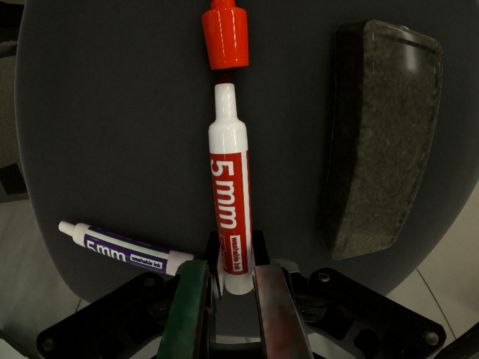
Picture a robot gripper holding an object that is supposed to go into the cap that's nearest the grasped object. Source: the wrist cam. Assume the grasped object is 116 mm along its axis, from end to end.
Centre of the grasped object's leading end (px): (223, 73)
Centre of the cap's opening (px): (230, 67)
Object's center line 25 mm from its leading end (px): (227, 128)
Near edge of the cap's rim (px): (230, 67)
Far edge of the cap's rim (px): (229, 68)
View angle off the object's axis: 78°
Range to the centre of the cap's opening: 9.2 cm
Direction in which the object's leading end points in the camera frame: [-0.06, -0.96, -0.29]
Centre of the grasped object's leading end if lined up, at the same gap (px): (230, 73)
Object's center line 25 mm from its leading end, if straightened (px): (230, 126)
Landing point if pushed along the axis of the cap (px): (223, 68)
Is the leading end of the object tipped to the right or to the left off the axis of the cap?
Right
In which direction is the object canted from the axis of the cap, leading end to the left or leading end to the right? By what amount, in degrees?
Right, 3°
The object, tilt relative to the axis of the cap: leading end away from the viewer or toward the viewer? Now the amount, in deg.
Away, 12°
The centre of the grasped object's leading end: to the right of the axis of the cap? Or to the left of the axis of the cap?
Left
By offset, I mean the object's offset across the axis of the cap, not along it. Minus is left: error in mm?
-3.0 mm
